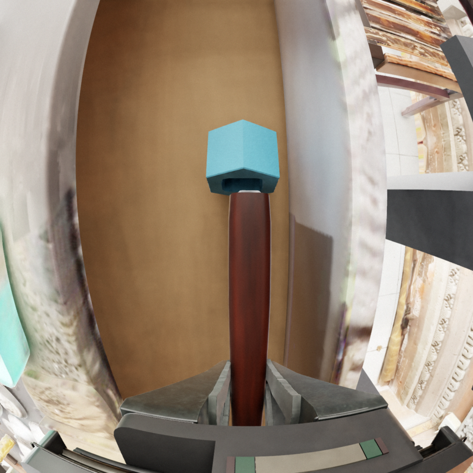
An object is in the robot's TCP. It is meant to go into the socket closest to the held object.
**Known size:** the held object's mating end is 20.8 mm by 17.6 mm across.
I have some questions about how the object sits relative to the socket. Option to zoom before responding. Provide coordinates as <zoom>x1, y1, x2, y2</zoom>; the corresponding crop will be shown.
<zoom>160, 140, 360, 340</zoom>
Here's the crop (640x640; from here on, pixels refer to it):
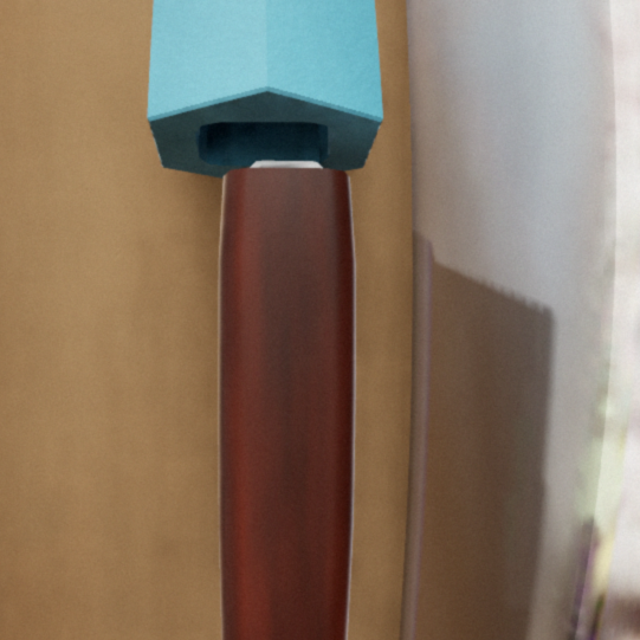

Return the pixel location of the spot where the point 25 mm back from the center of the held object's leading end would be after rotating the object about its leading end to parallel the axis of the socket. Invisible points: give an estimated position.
[287, 319]

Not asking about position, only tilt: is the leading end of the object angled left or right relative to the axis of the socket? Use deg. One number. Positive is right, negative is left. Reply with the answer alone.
1

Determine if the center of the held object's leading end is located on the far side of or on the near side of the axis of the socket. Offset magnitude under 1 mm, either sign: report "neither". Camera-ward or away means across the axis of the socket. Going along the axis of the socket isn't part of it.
Near side

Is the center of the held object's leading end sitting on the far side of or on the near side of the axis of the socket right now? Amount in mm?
7.9 mm to the near side

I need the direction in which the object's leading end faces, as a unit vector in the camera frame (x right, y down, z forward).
[0.01, -0.98, 0.18]

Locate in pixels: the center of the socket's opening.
[264, 145]

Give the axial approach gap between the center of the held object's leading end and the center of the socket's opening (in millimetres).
7.4

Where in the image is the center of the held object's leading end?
[285, 168]

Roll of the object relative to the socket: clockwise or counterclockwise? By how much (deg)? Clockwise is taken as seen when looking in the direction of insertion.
1° counterclockwise

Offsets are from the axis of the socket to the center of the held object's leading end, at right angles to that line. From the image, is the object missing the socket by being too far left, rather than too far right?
No

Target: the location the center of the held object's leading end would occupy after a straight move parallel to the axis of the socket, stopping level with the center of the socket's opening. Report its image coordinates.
[285, 127]
